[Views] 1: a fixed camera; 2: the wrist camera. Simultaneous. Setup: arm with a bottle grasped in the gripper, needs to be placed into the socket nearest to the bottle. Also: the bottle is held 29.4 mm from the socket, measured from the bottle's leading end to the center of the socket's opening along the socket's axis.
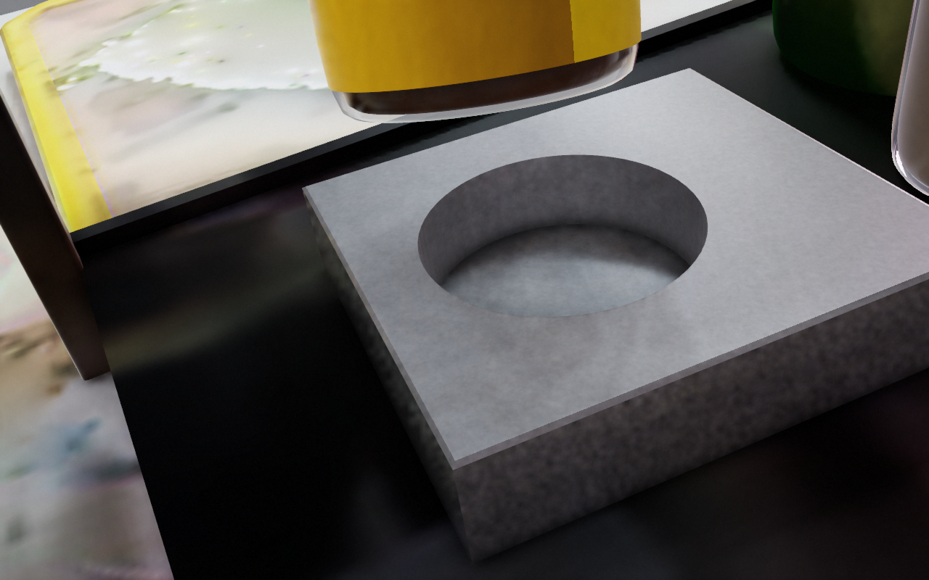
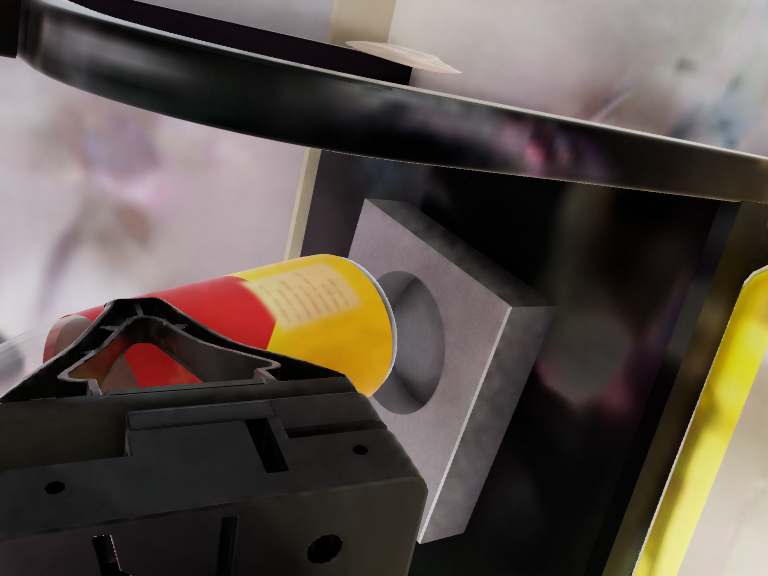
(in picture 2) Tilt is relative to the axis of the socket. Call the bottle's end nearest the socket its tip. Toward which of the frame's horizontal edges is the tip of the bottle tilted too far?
Toward the top edge
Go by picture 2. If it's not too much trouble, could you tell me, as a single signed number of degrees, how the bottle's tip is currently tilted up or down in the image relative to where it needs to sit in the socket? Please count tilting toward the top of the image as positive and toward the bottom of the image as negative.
+13°
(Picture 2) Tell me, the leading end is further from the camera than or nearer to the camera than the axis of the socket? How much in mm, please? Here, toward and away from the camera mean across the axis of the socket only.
Nearer, 7.9 mm
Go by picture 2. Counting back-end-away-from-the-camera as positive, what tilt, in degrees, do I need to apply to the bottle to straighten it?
11 degrees
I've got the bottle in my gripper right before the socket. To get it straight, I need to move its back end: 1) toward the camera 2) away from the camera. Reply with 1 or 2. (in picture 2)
2
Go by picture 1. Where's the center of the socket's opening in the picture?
[559, 225]
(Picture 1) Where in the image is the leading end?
[487, 93]
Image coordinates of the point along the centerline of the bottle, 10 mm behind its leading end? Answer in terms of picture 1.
[479, 33]
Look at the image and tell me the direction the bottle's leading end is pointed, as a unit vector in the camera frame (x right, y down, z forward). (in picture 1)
[0.15, 0.93, 0.34]
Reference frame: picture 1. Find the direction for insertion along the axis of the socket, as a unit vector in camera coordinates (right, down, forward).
[0.13, 0.79, 0.60]
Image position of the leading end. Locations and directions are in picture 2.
[344, 325]
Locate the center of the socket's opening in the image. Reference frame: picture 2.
[397, 342]
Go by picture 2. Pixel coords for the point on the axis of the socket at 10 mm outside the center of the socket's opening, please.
[376, 343]
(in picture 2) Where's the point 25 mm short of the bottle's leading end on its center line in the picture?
[292, 343]
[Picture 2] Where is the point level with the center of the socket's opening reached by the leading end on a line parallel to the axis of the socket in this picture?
[409, 323]
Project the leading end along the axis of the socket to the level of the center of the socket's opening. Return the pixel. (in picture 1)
[504, 234]
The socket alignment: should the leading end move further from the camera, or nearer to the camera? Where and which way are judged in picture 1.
Further
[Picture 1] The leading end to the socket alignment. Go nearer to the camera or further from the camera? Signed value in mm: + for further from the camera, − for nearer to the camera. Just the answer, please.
1.2
